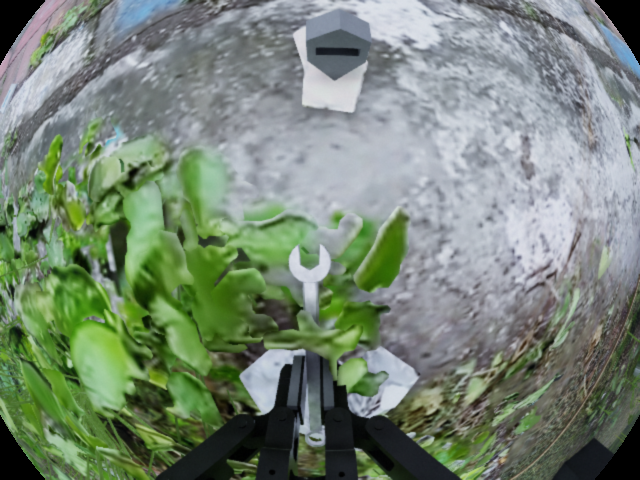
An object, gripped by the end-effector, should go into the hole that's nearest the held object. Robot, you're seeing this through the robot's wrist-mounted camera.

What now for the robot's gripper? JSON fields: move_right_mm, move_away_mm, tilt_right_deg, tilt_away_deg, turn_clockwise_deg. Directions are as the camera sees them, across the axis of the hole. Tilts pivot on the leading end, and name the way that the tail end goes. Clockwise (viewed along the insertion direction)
{"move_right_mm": 17.7, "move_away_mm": -4.4, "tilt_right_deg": -1, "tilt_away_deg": 0, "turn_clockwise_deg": 1}
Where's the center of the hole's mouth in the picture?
[337, 51]
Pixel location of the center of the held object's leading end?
[309, 243]
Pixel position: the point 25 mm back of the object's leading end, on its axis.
[310, 289]
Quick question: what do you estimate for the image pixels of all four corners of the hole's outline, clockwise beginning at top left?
[315, 47], [360, 48], [359, 56], [315, 55]
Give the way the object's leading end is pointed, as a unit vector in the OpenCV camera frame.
[-0.02, -1.00, -0.06]
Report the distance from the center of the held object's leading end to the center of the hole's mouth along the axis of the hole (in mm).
116.1
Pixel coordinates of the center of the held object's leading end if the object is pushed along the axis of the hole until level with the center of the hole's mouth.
[309, 56]
